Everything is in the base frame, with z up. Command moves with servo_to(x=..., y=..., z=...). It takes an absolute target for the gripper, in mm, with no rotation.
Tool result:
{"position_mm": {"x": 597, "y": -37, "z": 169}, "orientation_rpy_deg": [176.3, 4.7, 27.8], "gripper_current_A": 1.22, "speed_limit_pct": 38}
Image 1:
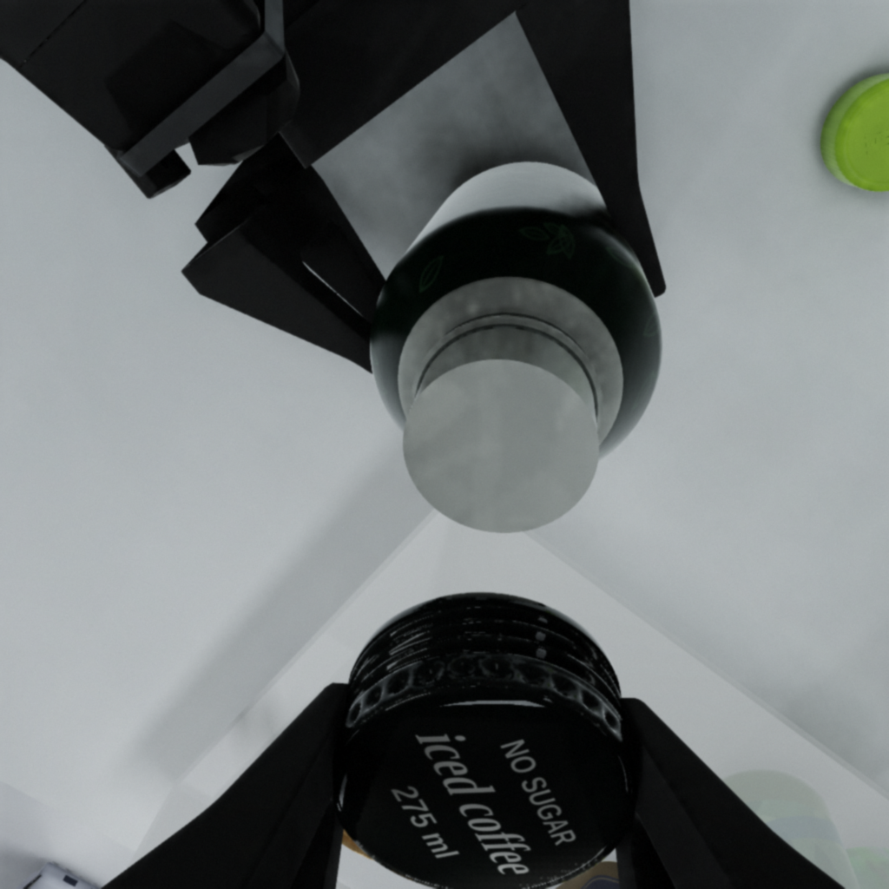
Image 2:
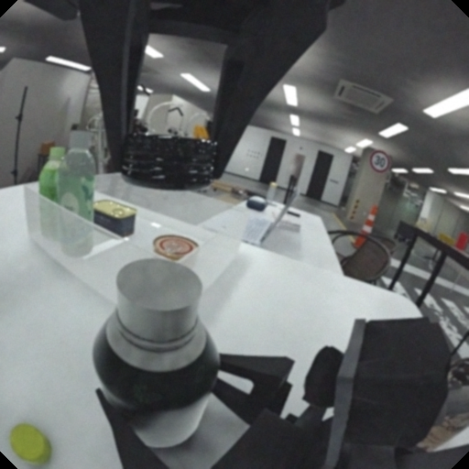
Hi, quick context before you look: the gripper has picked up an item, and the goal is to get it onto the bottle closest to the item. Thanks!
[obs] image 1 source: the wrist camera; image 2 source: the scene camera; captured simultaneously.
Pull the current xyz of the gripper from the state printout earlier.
{"x": 597, "y": -37, "z": 169}
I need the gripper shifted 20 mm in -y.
servo_to(x=597, y=-57, z=169)
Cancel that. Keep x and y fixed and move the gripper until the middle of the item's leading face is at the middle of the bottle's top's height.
servo_to(x=597, y=-37, z=135)
